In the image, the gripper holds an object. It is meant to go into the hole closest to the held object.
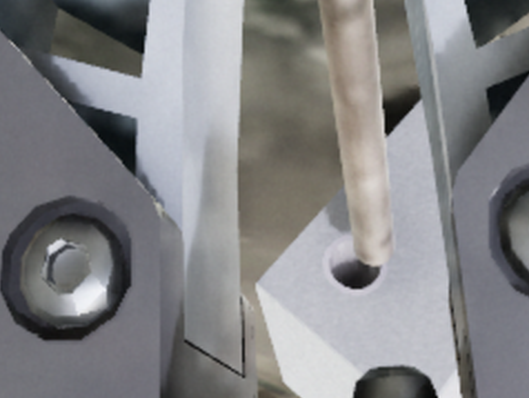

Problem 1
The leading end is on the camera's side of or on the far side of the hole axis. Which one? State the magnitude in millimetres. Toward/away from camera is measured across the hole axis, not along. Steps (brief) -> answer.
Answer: Leading end at (374, 248), hole at (355, 264)
Gap along the axis ≈ 8.5 mm
Pushed straight in, it lands at (377, 269)
Its miss has a component of 8.7 px towards the camera
Scale that way ≈ 5.36 px/mm
Offset = 8.7 / 5.36 = 1.6 mm
So: 1.6 mm to the camera's side
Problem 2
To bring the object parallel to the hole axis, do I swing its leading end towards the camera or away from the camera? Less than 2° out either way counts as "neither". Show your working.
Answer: If it were straight, the object would be seen about 26° from end-on
It's seen about 26° from end-on
Its back end leans 26 - 26 = 0°
So: neither
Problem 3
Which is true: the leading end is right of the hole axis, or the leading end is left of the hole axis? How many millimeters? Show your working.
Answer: Leading end at (374, 248), hole at (355, 264)
Gap along the axis ≈ 8.5 mm
Pushed straight in, it lands at (377, 269)
Its miss has a component of 21.4 px right
Scale that way ≈ 5.55 px/mm
Offset = 21.4 / 5.55 = 3.9 mm
So: 3.9 mm right
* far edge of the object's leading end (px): (371, 228)
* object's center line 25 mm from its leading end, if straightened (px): (365, 176)
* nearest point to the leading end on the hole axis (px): (351, 242)
